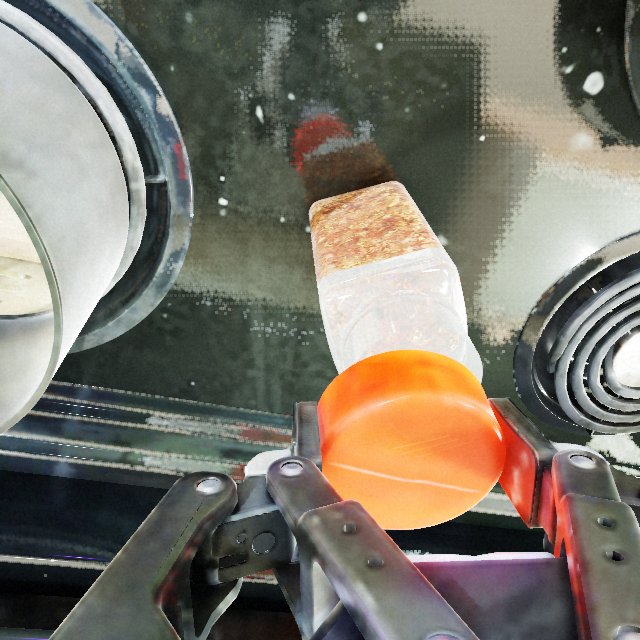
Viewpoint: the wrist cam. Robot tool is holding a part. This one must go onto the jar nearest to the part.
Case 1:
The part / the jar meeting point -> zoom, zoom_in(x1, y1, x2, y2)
zoom_in(200, 250, 550, 600)
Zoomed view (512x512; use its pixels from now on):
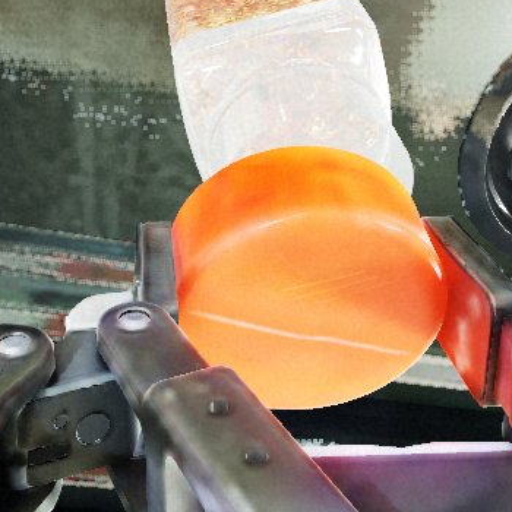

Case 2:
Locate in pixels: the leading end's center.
(291, 247)

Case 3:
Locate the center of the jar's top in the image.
(315, 196)

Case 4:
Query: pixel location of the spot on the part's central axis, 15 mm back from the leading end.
(304, 297)

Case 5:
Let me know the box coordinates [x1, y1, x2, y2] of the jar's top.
[217, 113, 414, 268]

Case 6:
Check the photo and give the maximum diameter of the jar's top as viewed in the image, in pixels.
201

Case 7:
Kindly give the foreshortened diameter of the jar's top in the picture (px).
151

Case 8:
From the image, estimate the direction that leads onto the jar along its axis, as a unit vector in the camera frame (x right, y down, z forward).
[-0.06, -0.53, 0.85]

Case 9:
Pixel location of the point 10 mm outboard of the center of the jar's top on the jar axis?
(324, 222)

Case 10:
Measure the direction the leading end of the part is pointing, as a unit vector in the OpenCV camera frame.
[-0.04, -0.52, 0.85]

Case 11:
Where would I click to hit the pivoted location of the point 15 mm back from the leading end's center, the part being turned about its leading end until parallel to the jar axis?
(306, 297)

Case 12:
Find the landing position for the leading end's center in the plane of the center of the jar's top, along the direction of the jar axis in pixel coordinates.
(273, 180)

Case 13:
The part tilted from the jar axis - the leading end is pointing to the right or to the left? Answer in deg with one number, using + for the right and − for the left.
1

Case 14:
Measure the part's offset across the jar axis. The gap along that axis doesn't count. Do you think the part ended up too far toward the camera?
Yes

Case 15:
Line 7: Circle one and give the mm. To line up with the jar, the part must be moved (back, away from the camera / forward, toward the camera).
Back, away from the camera, 8.7 mm

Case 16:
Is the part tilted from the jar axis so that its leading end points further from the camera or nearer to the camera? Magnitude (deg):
1° further

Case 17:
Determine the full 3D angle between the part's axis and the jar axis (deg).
2
